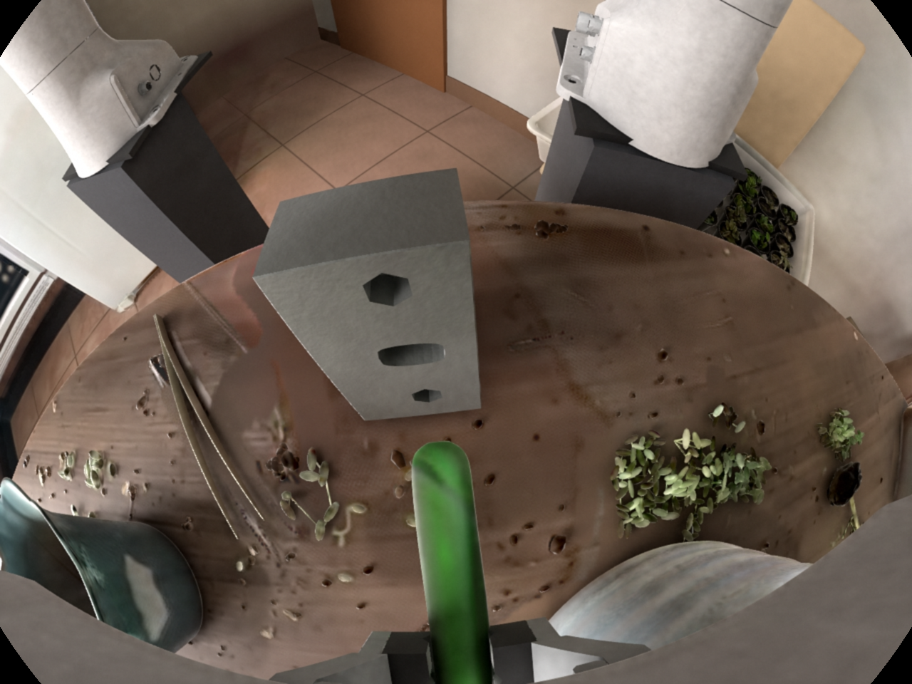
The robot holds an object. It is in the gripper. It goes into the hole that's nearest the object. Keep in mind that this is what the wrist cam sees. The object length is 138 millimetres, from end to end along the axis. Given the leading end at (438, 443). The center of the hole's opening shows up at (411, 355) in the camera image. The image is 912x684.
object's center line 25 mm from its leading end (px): (446, 536)
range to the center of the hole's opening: 11.8 cm
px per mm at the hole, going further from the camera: 1.6
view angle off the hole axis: 59°
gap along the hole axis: 30.9 mm
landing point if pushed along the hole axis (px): (431, 345)

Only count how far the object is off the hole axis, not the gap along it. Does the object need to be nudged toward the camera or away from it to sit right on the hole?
Away from it

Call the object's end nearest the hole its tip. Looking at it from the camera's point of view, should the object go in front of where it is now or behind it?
behind
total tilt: 1°
